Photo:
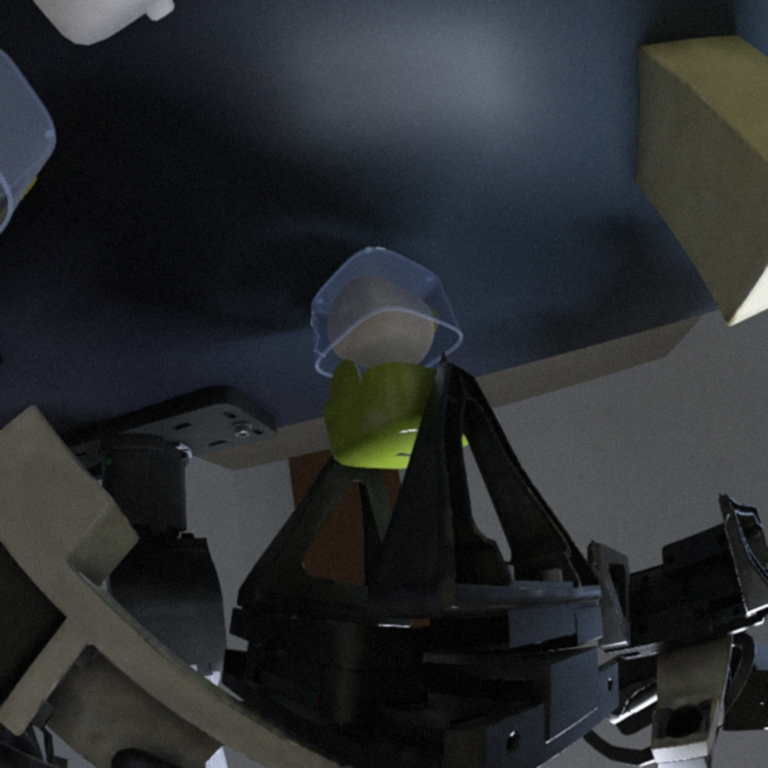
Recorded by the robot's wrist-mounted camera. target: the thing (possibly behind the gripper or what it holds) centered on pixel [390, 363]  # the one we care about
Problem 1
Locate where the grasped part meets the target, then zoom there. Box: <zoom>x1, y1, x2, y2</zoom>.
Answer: <zoom>290, 300, 470, 480</zoom>
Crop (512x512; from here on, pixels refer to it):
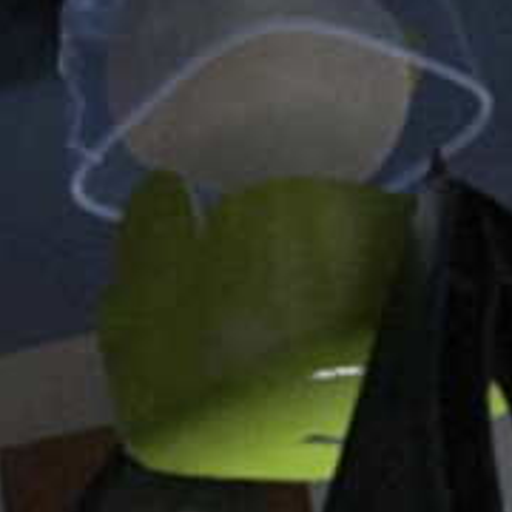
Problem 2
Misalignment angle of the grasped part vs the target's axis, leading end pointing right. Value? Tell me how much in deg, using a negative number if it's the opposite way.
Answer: 2
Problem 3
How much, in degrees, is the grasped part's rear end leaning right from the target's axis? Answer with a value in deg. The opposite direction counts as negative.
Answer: -2
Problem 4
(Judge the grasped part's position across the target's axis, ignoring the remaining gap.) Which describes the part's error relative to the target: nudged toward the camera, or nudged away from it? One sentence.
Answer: It's nudged away from the camera.
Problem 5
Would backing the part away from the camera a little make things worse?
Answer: Yes
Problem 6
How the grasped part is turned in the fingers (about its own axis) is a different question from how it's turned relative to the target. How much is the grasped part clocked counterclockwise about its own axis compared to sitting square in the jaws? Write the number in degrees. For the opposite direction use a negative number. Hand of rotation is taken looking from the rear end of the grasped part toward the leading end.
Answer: 1
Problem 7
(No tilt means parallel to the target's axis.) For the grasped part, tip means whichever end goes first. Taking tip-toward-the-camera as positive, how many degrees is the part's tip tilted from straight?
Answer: -2 degrees
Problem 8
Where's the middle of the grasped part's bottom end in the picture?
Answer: (291, 212)
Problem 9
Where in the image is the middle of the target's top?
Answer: (284, 180)
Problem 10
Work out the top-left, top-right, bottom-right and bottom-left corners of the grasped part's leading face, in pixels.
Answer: (123, 193), (164, 157), (432, 229), (389, 256)
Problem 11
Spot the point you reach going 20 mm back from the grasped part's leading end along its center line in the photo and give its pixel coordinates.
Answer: (319, 356)
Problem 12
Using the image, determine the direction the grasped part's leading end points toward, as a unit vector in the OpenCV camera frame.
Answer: [-0.16, -0.88, 0.44]
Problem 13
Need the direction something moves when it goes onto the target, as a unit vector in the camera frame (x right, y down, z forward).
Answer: [-0.19, -0.89, 0.42]
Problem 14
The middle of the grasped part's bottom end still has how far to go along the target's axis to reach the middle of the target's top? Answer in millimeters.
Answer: 2.8 mm
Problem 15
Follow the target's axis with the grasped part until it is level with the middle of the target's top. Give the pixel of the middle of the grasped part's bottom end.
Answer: (286, 194)
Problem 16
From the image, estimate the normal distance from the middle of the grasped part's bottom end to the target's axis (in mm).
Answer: 3.8
